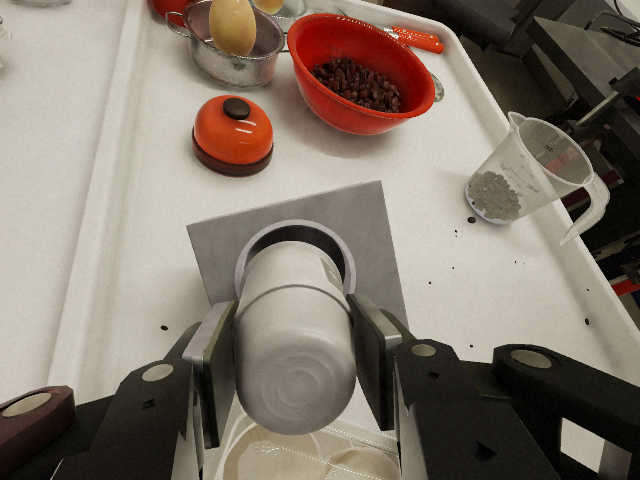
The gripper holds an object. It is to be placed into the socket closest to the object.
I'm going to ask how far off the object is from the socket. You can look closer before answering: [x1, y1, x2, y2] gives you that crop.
[150, 190, 410, 450]
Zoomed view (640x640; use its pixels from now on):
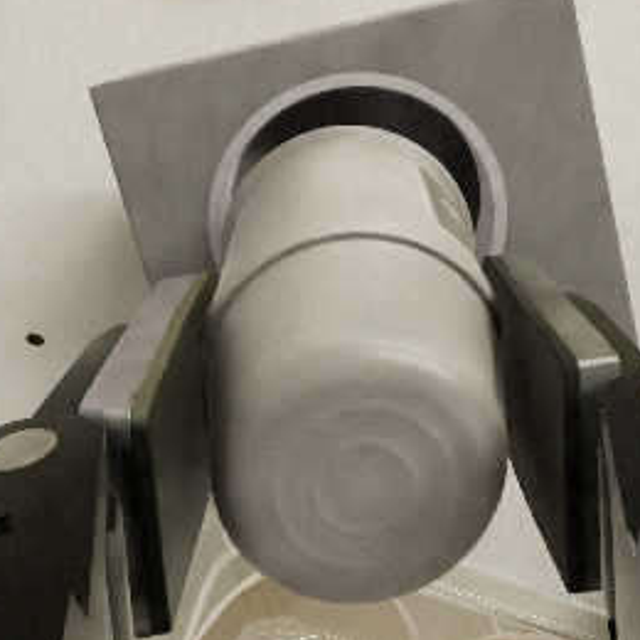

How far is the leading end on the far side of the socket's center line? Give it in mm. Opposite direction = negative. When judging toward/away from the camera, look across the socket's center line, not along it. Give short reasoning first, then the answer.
Leading end at x=349, y=246, socket at x=361, y=221
Gap along the axis ≈ 0.9 mm
Pushed straight in, it lands at x=349, y=245
Its miss has a component of 22.2 px to the far side
Scale that way ≈ 5.17 px/mm
Offset = 22.2 / 5.17 = 4.3 mm
=> 4.3

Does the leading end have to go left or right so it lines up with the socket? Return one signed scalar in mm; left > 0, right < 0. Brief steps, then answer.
Leading end at x=349, y=246, socket at x=361, y=221
Gap along the axis ≈ 0.9 mm
Pushed straight in, it lands at x=349, y=245
Its miss has a component of 14.6 px left
Scale that way ≈ 5.38 px/mm
Offset = 14.6 / 5.38 = 2.7 mm
=> -2.7

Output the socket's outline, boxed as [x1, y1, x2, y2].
[223, 86, 494, 348]

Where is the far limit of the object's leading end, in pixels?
x=361, y=362

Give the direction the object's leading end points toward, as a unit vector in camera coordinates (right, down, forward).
[-0.11, -0.16, 0.98]
